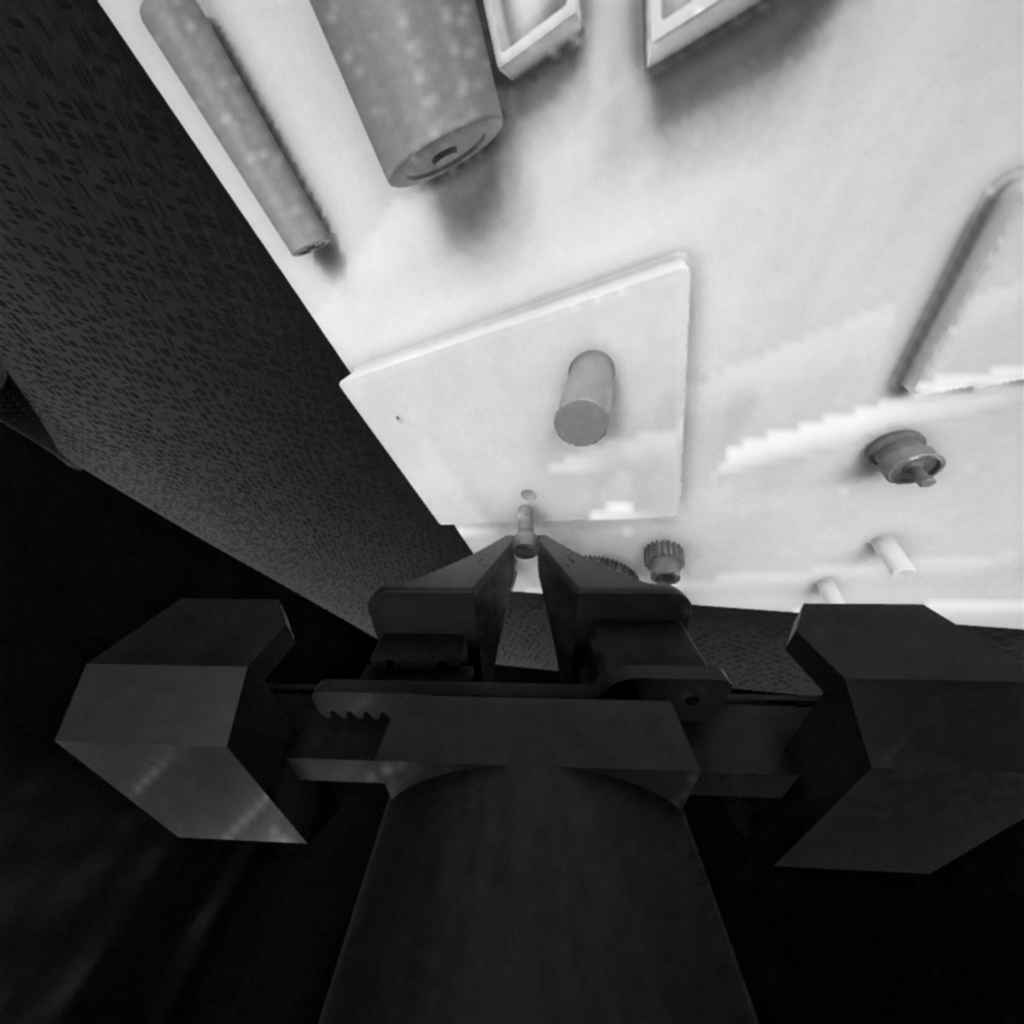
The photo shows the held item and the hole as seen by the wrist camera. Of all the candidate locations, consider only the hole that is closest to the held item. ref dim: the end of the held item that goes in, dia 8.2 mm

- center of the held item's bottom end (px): (525, 509)
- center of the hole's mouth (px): (528, 495)
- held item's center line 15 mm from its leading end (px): (525, 530)
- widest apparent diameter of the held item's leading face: 15 px
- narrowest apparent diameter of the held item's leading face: 10 px
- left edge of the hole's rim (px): (520, 493)
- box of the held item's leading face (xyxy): [517, 504, 532, 514]
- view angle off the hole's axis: 46°
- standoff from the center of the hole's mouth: 8.9 mm
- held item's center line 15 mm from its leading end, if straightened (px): (518, 530)
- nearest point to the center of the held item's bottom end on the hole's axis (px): (524, 506)
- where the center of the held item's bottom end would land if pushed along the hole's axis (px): (528, 498)
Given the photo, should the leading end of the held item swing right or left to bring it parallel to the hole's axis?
right
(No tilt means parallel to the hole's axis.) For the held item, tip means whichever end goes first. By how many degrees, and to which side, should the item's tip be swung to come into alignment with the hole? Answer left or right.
14 degrees, right
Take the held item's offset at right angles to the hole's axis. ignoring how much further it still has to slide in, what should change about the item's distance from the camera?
make it closer
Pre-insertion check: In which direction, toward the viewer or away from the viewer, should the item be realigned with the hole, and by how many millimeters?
Toward the viewer, 2.0 mm
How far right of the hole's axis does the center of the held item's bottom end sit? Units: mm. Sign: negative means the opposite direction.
0.6
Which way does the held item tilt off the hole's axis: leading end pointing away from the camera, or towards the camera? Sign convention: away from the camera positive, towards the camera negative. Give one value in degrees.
4
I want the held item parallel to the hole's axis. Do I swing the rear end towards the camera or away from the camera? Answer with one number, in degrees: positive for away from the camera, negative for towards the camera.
4
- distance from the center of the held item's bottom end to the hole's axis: 2.1 mm
